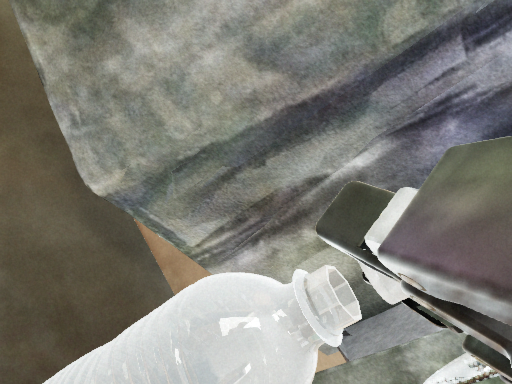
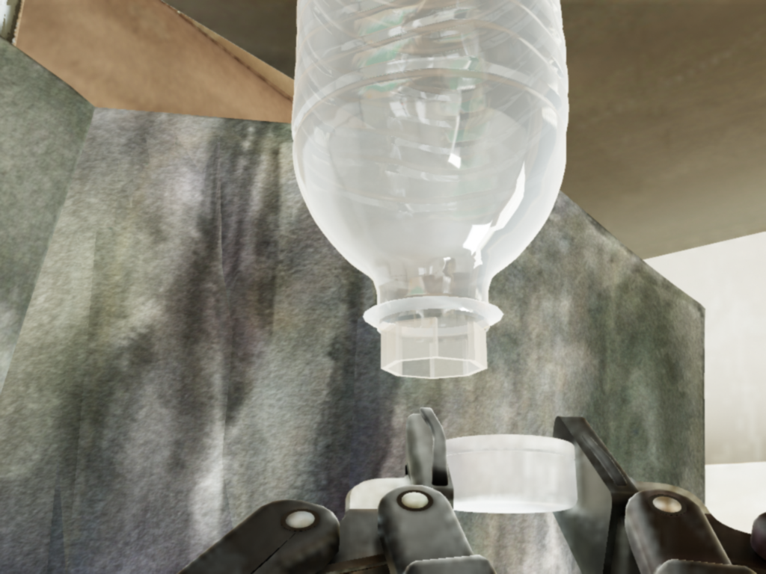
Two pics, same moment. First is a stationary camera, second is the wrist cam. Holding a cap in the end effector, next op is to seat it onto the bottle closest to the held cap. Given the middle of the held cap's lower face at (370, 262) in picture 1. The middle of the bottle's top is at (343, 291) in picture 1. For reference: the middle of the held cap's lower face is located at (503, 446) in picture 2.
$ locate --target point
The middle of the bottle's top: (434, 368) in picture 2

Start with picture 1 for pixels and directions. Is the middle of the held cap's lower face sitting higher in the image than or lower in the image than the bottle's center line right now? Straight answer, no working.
higher
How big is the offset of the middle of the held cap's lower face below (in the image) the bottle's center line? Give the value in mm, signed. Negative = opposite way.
-3.9
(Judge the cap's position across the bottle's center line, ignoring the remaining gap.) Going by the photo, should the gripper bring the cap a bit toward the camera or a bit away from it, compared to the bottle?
A bit away from the camera, 13.9 mm.
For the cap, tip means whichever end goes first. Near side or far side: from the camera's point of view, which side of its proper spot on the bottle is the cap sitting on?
Near side
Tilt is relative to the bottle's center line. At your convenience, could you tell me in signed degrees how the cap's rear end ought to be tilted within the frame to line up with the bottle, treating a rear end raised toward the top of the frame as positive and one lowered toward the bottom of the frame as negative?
+3.2°
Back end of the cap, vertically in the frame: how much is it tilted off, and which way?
3.2°, down
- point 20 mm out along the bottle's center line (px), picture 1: (390, 265)
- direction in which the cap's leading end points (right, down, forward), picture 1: [-0.78, 0.51, 0.38]
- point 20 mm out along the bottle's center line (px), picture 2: (436, 461)
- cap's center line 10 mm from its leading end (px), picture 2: (505, 496)
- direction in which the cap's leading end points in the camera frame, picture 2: [0.02, -0.93, 0.37]
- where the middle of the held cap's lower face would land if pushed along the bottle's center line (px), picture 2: (499, 364)
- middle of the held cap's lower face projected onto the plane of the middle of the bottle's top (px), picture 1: (327, 287)
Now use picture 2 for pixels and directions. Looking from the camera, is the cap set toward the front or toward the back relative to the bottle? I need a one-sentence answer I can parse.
It is set toward the front.
